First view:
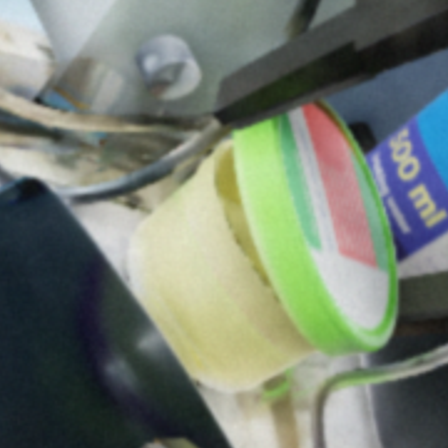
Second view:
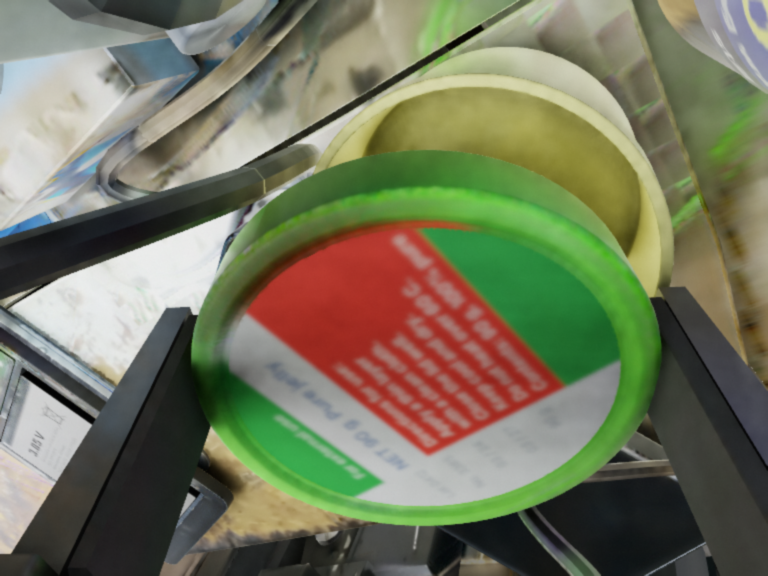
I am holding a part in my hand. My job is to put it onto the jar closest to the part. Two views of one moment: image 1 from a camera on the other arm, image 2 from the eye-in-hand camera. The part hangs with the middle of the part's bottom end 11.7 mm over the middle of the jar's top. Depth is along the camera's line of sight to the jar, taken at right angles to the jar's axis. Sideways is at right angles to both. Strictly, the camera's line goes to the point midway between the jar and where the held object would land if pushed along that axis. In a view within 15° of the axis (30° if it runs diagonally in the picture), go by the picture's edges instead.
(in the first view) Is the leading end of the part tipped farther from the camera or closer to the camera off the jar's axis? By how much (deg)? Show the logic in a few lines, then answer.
Leading end at (308, 222)
10 mm back along its center line: (339, 212)
If it were straight, that would be at (334, 203)
The difference has a component of 0.4 px farther from the camera
At about 1.45 px/mm, that's 0.4 / 1.45 = 0.3 mm
Its rear end leans asin(0.3 / 10) = 2° that way, so its leading end points closer to the camera
=> Closer, 2°
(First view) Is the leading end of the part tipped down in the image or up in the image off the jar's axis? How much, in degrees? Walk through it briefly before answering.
Leading end at (308, 222)
10 mm back along its center line: (339, 212)
If it were straight, that would be at (334, 203)
The difference has a component of 11.0 px down in the image
At about 4.02 px/mm, that's 11.0 / 4.02 = 2.7 mm
Its rear end leans asin(2.7 / 10) = 16° that way, so its leading end points up in the image
=> Up, 16°
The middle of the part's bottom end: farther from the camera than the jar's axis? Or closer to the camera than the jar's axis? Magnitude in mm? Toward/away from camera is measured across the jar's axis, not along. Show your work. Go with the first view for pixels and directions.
The first view: leading end at (308, 222), jar at (296, 233)
The second view: leading end at (419, 348), jar at (468, 268)
Let g be the gap along the axis, d the offset away from the first view's camera, and s the offset downward in the first view
s ≈ -0.6 mm
In the first view it looks 4.8 mm out along the axis: 0.88 g + 0.47 d = 4.8
In the second view it looks 15.6 mm out along the axis: 0.48 g - 0.85 d + 0.21 s = 15.6
Solving: g = 11.8 mm, d = -11.8 mm
=> Closer, 11.8 mm
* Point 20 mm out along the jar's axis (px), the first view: (344, 198)
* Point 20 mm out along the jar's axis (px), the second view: (447, 330)
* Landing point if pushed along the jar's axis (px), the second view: (434, 313)
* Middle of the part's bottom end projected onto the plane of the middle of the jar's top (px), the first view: (280, 242)
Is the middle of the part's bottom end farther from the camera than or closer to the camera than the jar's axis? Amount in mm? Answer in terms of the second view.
Farther, 11.5 mm
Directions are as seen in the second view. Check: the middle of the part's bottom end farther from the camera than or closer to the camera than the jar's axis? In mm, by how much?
Farther, 11.5 mm
